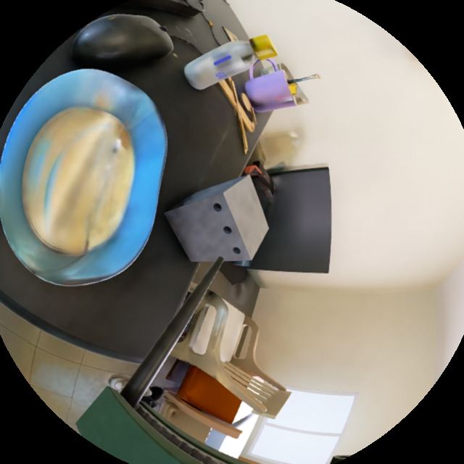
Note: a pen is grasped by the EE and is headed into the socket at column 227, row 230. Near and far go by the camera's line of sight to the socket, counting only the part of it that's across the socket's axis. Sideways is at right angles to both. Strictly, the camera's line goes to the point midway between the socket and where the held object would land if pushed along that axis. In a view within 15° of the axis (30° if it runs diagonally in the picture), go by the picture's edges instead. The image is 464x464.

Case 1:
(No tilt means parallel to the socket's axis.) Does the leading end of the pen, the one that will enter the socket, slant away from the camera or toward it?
away
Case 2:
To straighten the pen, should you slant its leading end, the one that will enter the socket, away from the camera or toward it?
toward
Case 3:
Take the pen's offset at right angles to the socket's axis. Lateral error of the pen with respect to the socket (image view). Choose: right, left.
Right
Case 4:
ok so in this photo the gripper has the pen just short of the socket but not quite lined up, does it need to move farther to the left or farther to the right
farther to the left
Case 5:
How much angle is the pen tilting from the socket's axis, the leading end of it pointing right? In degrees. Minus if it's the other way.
-3
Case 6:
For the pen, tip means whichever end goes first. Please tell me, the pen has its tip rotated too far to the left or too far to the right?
Too far to the left.
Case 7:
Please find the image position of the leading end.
x=221, y=258
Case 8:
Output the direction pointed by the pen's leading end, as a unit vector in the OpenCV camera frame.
[0.35, -0.51, 0.79]
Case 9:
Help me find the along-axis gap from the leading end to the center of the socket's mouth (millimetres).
20.4
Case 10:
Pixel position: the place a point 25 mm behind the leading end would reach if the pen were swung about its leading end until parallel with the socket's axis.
x=196, y=289
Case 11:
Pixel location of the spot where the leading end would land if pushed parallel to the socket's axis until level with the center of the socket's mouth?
x=236, y=238
